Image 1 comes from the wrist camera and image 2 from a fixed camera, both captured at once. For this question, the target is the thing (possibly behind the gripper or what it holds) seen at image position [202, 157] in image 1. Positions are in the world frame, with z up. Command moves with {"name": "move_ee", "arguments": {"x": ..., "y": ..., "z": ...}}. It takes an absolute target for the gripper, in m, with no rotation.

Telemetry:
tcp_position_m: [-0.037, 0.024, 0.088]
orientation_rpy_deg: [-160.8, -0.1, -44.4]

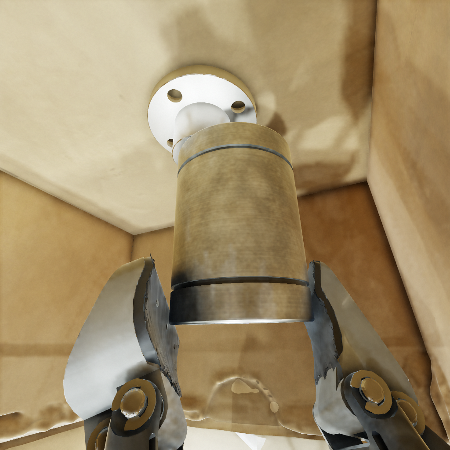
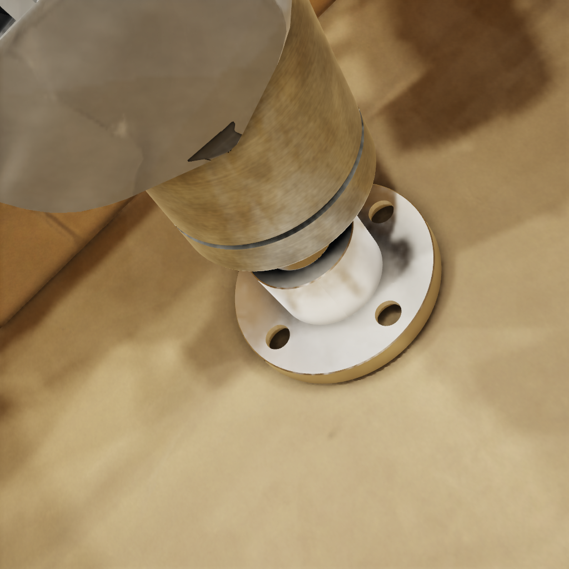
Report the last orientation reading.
[-160.8, -0.1, -44.4]
